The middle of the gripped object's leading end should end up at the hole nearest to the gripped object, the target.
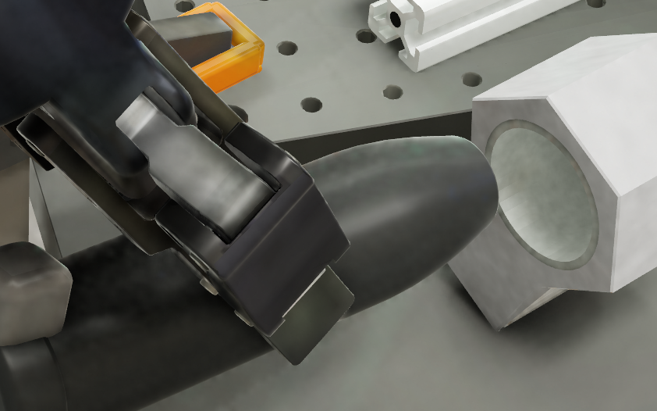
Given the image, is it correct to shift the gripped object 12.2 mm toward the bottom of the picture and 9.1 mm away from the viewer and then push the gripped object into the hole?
Not yet. Swing the gripped object's back end 5° toward the bottom of the picture and 4° away from the viewer, pivoting on its leading end. Then make that move, and slide it straight in.
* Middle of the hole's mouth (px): (540, 195)
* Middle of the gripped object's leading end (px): (469, 180)
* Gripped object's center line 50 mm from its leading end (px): (317, 244)
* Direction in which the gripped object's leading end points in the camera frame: [0.76, -0.32, 0.56]
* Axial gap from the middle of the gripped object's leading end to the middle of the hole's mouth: 23.4 mm
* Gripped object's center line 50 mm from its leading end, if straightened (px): (319, 262)
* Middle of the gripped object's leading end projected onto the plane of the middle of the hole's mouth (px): (535, 145)
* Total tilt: 6°
